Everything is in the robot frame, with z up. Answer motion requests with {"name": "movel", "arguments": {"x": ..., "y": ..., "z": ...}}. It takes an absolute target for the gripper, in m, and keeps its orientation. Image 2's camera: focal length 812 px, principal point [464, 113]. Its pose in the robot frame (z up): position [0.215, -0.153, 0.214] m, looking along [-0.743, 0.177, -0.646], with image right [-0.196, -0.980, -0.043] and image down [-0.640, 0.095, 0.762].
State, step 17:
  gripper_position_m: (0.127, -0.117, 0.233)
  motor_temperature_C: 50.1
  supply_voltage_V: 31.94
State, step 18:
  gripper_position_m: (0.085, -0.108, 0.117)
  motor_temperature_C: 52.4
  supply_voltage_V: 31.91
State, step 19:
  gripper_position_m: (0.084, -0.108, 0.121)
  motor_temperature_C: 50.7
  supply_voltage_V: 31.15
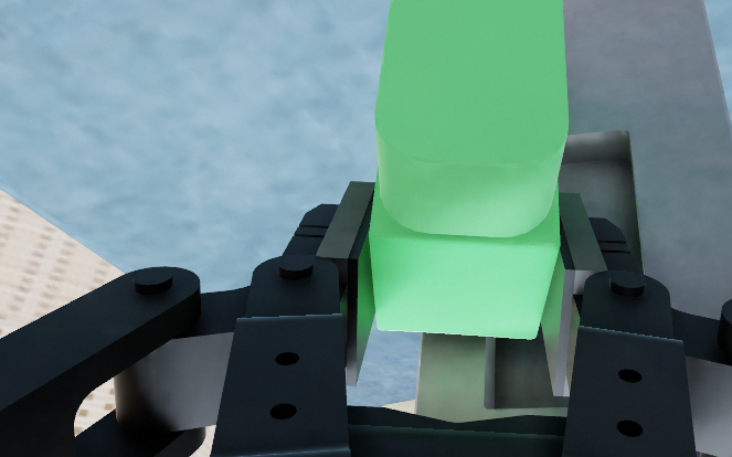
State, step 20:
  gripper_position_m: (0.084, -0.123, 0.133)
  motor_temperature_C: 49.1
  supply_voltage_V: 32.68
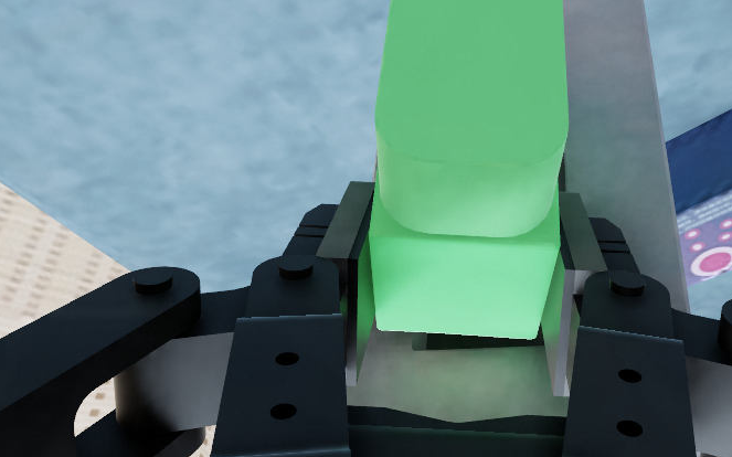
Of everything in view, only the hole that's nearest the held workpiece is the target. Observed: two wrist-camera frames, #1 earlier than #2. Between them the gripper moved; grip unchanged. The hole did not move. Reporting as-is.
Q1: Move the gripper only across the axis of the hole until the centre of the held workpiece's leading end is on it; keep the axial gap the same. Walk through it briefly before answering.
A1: Now at (0.084, -0.123, 0.133)
Move by (0.000, -0.006, 0.000)
x: 0.084 + 0.000 = 0.084
y: -0.123 - 0.006 = -0.129
z: 0.133 + 0.000 = 0.133
So: {"name": "movel", "arguments": {"x": 0.084, "y": -0.129, "z": 0.133}}
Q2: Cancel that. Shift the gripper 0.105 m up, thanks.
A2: {"name": "movel", "arguments": {"x": 0.084, "y": -0.123, "z": 0.238}}
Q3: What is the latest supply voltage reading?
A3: 32.68 V
